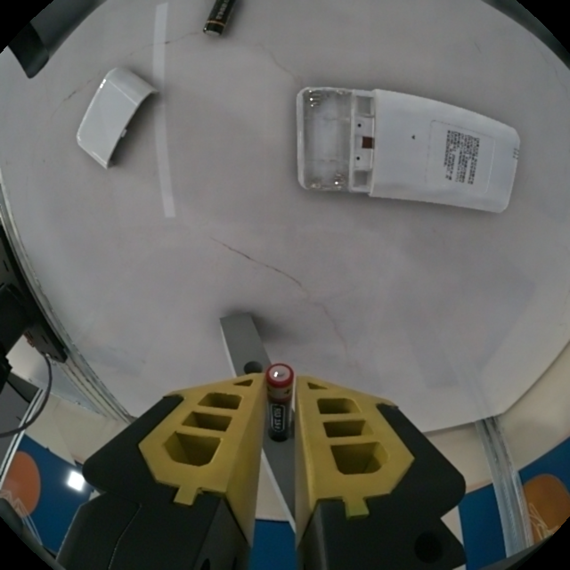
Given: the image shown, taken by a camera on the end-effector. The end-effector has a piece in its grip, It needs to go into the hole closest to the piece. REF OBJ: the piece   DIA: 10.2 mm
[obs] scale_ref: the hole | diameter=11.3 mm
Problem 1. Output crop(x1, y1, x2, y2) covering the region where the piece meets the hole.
crop(230, 380, 330, 480)
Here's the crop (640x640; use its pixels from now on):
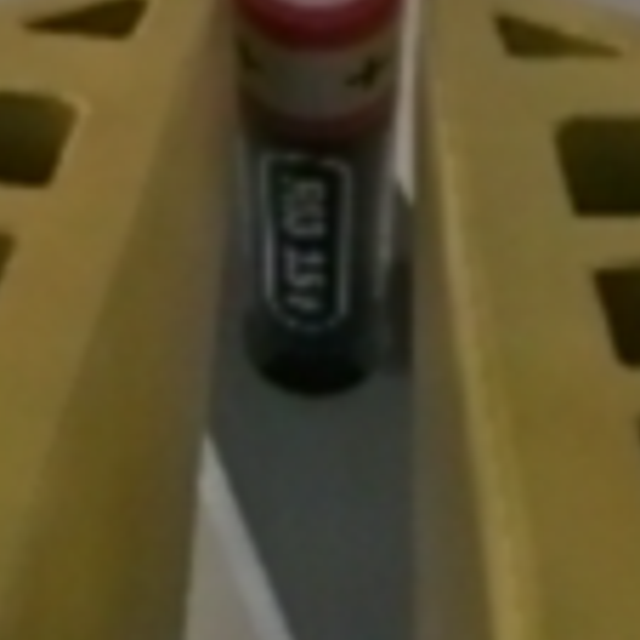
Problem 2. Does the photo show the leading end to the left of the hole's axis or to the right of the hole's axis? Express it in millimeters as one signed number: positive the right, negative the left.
+0.1
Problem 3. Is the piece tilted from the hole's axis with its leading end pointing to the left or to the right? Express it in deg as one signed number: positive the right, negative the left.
+1
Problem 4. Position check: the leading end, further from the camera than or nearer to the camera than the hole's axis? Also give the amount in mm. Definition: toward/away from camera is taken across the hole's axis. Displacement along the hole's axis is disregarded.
Further, 1.5 mm
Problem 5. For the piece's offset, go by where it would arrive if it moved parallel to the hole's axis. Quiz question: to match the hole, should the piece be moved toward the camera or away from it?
Toward it
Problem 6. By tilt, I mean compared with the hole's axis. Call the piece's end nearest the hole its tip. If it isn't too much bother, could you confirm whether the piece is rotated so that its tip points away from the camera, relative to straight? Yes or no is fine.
No
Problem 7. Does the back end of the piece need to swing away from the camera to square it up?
No
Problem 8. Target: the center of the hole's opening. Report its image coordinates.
[314, 332]
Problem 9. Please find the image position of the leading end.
[317, 300]
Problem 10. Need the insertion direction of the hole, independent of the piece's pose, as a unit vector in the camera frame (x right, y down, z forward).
[-0.04, 0.82, 0.58]
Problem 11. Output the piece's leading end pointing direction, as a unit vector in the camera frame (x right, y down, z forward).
[-0.02, 0.85, 0.52]
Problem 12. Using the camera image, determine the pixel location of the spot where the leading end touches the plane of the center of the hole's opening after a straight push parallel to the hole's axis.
[316, 315]
